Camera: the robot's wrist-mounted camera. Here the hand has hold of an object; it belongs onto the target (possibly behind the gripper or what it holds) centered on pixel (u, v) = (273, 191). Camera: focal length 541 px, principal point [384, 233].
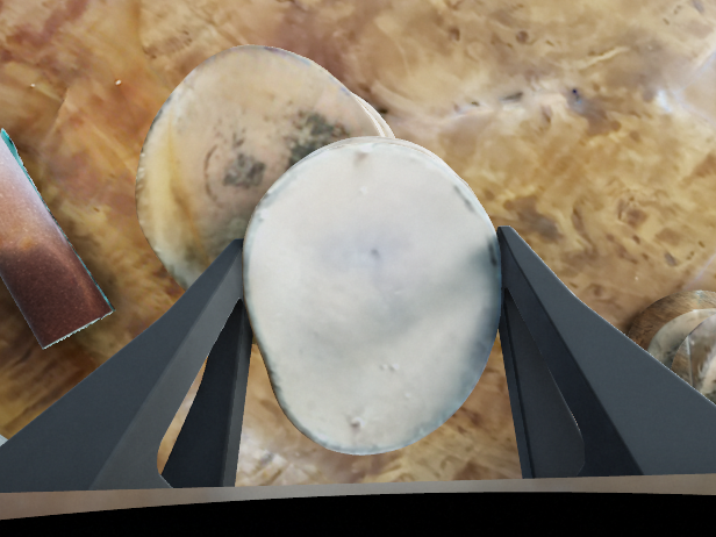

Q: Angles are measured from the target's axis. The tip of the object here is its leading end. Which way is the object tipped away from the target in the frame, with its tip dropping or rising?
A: rising
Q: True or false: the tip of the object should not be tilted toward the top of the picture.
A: True
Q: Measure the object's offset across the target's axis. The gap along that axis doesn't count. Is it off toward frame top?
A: No
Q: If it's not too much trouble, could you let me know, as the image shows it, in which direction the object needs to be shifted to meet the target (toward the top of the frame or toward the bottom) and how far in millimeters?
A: Toward the top of the frame, 24 mm
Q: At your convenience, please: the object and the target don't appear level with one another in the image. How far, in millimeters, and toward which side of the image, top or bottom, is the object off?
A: Toward the bottom, 24 mm
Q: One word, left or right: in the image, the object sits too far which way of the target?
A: right
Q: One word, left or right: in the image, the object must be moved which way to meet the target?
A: left
